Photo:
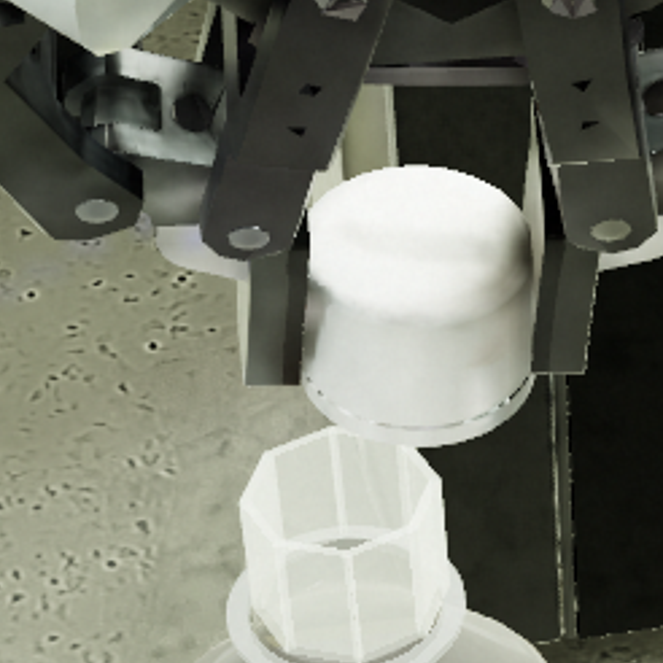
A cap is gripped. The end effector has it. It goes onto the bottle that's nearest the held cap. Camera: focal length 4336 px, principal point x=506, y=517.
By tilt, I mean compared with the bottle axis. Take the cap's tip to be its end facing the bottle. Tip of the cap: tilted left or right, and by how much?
Left by 3°
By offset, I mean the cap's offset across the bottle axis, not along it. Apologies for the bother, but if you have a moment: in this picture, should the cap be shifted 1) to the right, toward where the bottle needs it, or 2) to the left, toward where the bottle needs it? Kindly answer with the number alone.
2
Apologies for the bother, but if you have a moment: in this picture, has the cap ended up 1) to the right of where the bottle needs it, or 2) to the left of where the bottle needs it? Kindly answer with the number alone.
1
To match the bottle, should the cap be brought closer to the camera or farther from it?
Closer
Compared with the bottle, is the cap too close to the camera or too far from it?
Too far
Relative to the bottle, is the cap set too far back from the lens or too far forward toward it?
Too far back from the lens, 13.3 mm.
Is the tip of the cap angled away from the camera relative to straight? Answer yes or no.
yes
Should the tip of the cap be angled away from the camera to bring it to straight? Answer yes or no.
no
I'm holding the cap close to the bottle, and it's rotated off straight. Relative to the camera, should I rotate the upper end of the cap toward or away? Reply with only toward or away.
away
